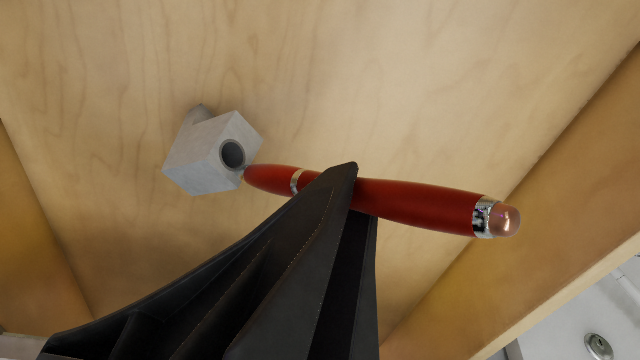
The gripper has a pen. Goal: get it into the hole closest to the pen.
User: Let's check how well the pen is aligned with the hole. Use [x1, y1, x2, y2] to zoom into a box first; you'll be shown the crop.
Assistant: [190, 110, 320, 240]
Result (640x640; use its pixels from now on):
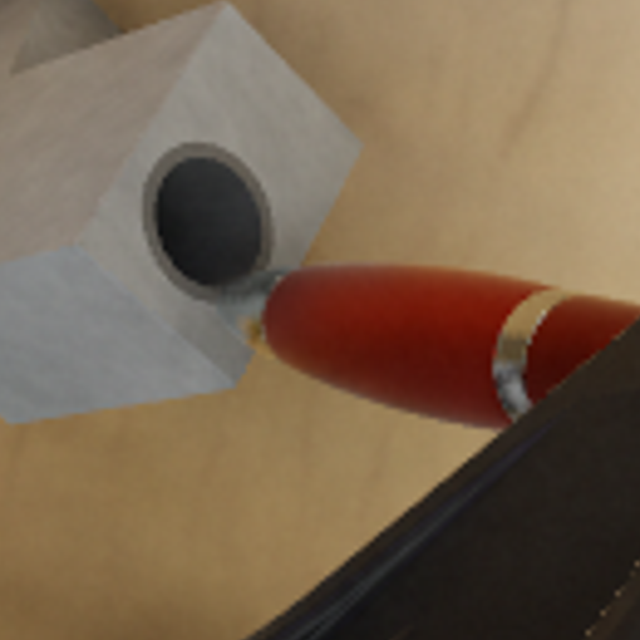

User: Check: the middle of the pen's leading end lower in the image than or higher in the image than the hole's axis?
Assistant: lower

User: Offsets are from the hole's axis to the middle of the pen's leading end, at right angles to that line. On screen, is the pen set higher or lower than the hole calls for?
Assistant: lower

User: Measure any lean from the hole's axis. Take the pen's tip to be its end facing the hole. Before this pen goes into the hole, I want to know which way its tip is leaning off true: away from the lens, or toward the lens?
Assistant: Away from the lens

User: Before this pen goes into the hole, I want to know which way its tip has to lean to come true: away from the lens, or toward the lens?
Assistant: Toward the lens

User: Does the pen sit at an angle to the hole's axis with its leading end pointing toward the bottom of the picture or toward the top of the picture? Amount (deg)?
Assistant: 10° up

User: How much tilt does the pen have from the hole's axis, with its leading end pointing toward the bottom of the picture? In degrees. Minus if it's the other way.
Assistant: -10

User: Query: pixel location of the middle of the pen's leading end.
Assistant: x=231, y=304

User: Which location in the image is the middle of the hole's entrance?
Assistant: x=209, y=222

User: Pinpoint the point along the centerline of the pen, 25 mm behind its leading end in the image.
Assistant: x=365, y=329

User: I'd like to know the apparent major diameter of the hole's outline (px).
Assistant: 134

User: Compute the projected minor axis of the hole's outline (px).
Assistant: 103

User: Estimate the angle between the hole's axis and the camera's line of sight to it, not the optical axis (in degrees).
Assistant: 40

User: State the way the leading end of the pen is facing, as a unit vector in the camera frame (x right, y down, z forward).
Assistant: [-0.65, -0.11, 0.76]

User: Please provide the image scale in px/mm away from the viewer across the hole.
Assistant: 7.7

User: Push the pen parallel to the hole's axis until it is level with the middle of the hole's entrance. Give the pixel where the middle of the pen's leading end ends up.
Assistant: x=216, y=307
